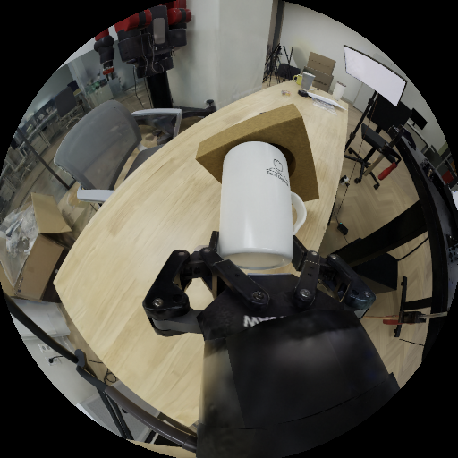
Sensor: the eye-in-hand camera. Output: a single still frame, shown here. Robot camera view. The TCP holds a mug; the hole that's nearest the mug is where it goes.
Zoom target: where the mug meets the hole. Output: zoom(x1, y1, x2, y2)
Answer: zoom(120, 90, 310, 280)
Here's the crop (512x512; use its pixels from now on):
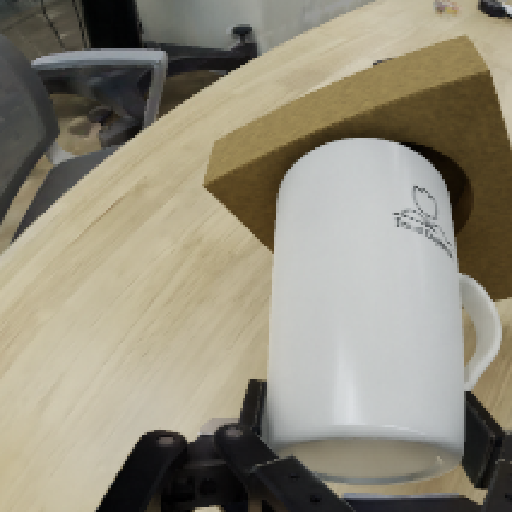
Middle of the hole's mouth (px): x=390, y=208
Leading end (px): x=363, y=207
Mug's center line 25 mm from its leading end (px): x=364, y=243
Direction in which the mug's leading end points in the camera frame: [0.08, -0.89, 0.45]
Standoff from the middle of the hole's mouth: 7.3 mm
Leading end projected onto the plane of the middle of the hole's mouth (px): x=362, y=197
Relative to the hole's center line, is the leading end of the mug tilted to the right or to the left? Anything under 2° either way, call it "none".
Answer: none
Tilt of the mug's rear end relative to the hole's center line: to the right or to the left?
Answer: Left
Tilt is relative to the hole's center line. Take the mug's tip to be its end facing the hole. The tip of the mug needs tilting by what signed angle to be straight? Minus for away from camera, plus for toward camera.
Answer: +4°
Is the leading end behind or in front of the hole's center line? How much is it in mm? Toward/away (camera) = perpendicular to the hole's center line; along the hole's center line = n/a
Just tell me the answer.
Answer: 9.6 mm in front
